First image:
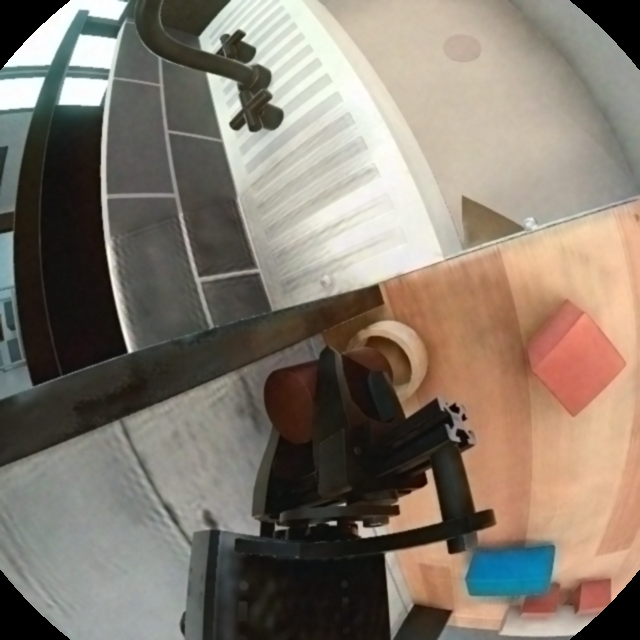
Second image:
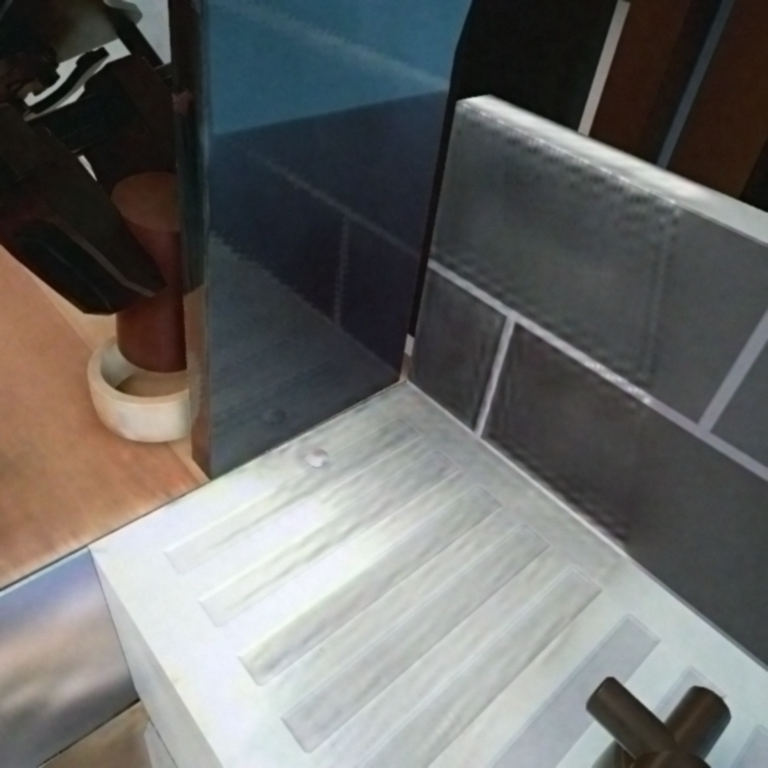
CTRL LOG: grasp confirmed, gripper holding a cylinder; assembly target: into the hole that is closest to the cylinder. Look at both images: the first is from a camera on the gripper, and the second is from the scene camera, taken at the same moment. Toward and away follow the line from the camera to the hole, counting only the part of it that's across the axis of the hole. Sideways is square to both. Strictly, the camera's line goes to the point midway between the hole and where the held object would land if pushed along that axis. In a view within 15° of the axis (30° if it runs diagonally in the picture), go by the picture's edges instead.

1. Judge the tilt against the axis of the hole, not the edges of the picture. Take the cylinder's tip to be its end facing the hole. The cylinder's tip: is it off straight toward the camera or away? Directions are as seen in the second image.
Away, by 8°.
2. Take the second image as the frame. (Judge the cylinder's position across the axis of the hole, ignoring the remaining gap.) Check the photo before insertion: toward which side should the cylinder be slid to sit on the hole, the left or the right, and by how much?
The left, 2.9 mm
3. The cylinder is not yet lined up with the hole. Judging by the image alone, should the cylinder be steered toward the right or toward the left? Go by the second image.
Toward the left
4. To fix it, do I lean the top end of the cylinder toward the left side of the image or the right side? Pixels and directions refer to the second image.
Left side
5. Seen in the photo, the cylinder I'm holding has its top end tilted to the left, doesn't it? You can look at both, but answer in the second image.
No
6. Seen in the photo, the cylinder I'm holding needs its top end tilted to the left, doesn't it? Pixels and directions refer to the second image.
Yes
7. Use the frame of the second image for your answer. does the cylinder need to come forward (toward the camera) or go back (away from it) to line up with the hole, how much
forward, 1.7 mm
